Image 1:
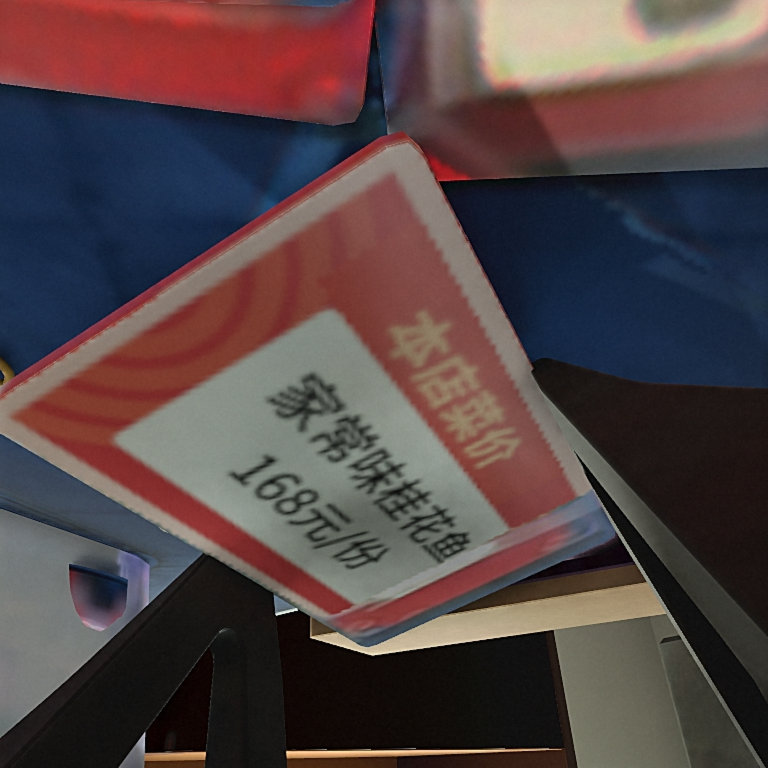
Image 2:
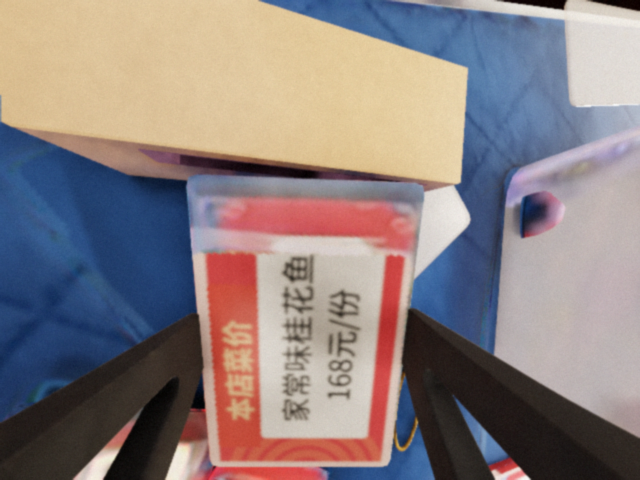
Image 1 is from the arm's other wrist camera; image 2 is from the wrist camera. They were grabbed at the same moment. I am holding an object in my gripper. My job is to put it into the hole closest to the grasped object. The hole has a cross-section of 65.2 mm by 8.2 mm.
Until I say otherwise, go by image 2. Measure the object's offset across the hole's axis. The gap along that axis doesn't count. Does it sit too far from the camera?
No.
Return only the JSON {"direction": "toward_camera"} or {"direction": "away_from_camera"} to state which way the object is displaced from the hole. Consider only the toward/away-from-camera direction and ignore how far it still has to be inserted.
{"direction": "toward_camera"}
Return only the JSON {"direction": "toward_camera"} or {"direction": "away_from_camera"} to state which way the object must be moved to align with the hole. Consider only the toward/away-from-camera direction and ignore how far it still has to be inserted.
{"direction": "away_from_camera"}
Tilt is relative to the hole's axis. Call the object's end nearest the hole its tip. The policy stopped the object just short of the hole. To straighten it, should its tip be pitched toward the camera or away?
Its tip should be pitched away from the camera.
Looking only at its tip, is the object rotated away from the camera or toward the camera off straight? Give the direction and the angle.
Toward the camera, 9°
